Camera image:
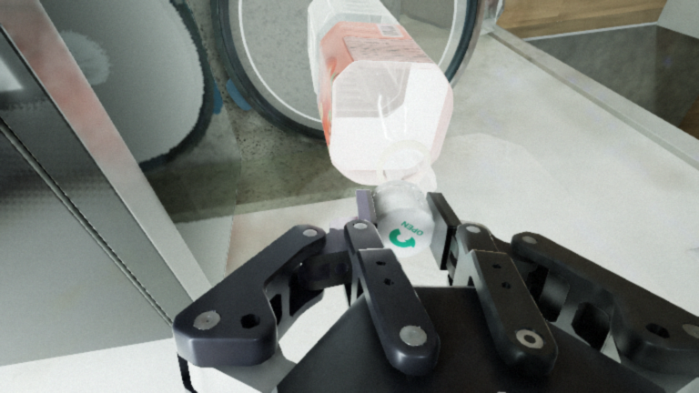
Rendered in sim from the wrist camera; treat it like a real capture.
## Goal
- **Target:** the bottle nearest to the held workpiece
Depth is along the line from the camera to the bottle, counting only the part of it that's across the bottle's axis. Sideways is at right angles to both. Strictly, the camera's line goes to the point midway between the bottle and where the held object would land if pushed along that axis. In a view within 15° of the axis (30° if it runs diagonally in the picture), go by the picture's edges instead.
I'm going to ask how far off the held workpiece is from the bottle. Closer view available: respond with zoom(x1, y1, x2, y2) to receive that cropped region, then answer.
zoom(320, 130, 480, 290)
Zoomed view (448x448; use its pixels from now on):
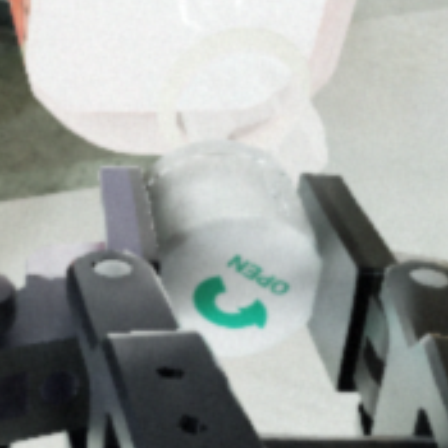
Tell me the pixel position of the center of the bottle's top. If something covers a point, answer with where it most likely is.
[265, 162]
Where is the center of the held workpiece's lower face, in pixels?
[210, 212]
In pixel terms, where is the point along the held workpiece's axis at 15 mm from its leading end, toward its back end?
[221, 261]
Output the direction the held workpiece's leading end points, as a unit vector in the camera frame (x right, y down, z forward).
[-0.01, -0.53, 0.85]
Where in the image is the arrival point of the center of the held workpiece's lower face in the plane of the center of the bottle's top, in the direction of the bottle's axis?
[198, 179]
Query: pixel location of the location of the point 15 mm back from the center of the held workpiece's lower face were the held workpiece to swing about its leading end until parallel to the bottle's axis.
[231, 271]
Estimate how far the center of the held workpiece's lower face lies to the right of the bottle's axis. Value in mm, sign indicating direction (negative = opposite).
-13
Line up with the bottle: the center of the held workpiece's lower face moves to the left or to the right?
Right
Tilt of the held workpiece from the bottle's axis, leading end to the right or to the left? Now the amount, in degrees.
Right, 3 degrees
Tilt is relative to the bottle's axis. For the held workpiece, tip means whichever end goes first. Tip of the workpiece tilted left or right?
Right
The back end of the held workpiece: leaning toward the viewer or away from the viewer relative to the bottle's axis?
Toward
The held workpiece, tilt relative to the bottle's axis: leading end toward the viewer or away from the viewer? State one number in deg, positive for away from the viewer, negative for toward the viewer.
11
